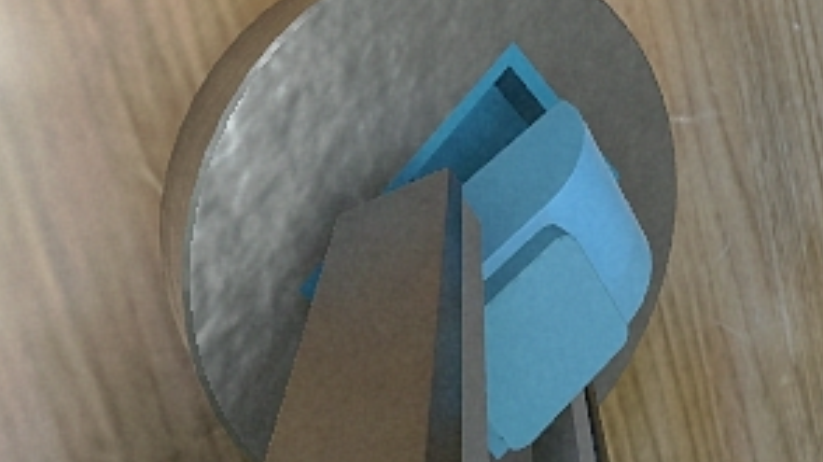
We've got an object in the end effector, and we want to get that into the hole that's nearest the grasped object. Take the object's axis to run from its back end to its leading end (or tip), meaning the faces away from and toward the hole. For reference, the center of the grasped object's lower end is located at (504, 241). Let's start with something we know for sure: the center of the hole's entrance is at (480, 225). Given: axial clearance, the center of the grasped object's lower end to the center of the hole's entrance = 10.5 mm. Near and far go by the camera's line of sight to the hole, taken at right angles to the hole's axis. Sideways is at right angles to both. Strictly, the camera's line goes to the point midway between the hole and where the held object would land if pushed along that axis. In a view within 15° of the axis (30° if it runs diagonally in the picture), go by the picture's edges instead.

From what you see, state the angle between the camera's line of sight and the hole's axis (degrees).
35 degrees
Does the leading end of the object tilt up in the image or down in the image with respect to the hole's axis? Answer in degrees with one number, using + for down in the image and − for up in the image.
-9
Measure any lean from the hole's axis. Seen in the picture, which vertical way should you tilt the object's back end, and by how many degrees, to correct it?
Up, 9°
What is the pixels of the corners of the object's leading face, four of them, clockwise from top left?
(356, 275), (561, 98), (624, 214), (445, 387)
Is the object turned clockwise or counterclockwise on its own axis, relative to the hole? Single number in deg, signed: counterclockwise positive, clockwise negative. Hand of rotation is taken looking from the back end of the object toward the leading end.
-7
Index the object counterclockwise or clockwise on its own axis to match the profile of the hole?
counterclockwise
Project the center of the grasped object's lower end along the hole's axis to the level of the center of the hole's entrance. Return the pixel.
(475, 226)
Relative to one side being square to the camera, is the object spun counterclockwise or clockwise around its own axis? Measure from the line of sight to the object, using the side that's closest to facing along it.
clockwise
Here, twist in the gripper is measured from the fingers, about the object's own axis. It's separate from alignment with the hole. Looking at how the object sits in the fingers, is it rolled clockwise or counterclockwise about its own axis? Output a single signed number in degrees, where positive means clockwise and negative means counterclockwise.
1
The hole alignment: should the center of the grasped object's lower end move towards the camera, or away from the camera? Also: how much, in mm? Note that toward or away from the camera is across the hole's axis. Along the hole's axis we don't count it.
away, 1 mm
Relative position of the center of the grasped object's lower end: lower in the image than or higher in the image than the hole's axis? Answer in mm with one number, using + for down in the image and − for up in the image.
1
